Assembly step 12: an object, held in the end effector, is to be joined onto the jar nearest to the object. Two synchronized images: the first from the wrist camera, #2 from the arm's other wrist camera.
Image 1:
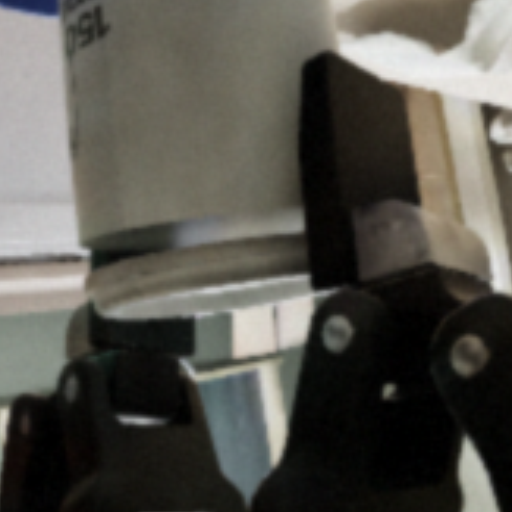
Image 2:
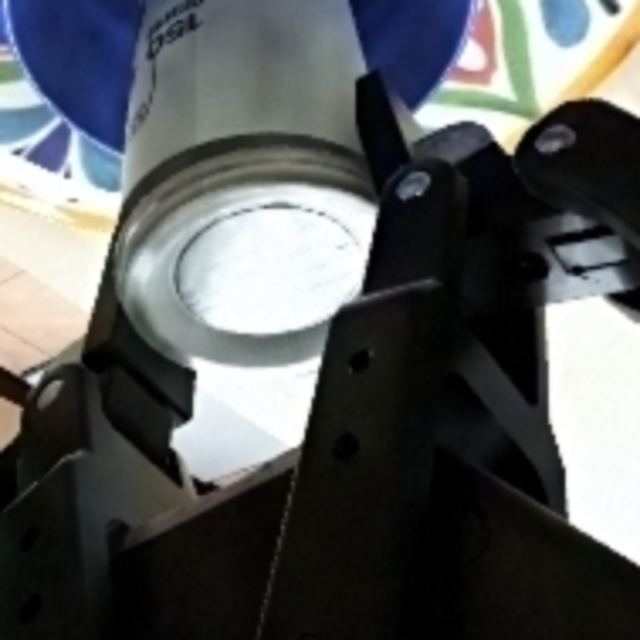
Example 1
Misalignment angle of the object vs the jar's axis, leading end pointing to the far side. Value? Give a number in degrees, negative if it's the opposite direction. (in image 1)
5
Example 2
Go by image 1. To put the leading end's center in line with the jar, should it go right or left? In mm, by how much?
left, 0.6 mm
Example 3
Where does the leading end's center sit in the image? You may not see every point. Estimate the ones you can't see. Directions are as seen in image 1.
[232, 264]
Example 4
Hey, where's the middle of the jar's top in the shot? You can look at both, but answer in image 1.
[224, 232]
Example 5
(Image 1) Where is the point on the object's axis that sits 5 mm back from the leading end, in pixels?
[236, 292]
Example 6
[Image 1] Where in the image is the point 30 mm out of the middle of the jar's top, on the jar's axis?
[248, 405]
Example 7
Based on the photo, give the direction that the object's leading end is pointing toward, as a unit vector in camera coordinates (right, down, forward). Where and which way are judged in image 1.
[-0.15, -0.95, 0.29]
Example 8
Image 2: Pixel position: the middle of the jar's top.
[262, 236]
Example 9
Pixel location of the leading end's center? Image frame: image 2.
[268, 261]
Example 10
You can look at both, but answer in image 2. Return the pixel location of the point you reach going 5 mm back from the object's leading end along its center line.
[271, 285]
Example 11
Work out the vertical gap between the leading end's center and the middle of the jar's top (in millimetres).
5.6 mm
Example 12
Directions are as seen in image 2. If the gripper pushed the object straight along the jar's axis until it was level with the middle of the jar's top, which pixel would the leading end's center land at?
[266, 234]
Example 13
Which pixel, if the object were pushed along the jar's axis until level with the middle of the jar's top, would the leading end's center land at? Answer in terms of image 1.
[228, 231]
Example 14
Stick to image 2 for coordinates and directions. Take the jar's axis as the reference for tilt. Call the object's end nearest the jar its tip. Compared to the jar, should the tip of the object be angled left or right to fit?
Right.
